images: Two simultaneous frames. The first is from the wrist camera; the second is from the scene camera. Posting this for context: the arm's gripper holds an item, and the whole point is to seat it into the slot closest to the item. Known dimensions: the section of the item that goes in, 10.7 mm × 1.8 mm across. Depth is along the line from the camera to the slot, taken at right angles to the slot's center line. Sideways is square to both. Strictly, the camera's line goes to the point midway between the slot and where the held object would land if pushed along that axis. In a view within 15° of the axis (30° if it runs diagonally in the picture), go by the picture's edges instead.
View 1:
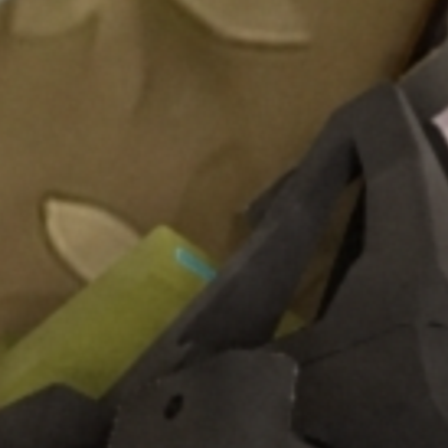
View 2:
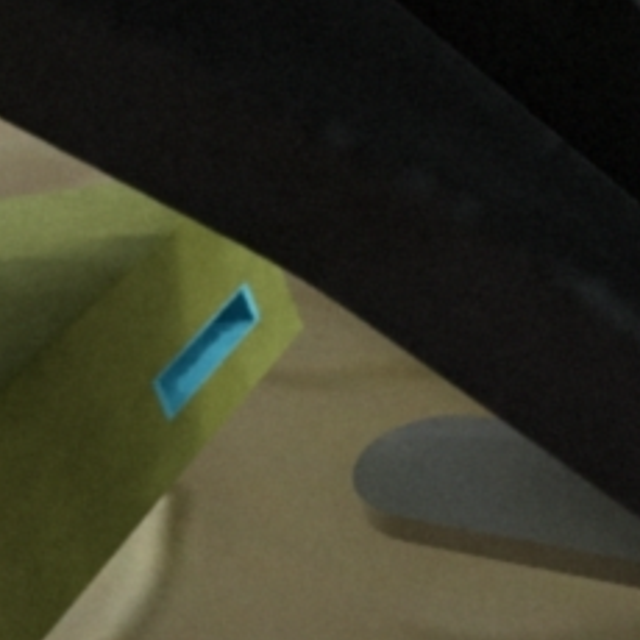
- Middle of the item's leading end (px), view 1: [253, 226]
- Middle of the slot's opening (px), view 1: [201, 269]
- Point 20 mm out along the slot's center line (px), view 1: [269, 216]
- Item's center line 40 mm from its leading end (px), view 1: [403, 108]
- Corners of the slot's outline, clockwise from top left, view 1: [180, 249], [223, 279], [222, 287], [178, 258]
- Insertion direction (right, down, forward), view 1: [-0.73, 0.53, 0.43]
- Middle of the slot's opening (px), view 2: [209, 348]
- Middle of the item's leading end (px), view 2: [365, 464]
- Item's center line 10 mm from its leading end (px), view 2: [517, 488]
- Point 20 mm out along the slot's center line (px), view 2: [482, 336]
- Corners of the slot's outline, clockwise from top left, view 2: [242, 288], [255, 320], [173, 413], [158, 379]
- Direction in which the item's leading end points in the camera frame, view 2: [-0.77, -0.03, 0.64]
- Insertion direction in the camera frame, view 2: [-0.76, 0.10, 0.64]
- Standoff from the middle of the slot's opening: 11.3 mm
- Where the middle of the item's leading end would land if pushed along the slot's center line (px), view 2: [219, 461]
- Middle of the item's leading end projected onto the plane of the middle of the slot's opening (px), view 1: [217, 255]
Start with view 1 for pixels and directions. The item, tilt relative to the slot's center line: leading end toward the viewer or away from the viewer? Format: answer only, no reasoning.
Toward
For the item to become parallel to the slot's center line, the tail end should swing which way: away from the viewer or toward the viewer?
Toward
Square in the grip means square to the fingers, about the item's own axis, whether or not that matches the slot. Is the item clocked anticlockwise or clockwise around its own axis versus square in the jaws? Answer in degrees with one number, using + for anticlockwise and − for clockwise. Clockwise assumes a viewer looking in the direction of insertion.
-6
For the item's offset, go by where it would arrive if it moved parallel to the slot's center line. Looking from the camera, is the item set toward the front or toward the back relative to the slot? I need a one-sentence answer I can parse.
It is set toward the back.
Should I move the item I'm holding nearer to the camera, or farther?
I should move it nearer.
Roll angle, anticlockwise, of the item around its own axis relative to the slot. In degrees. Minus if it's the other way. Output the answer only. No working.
-2
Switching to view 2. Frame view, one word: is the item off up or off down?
down
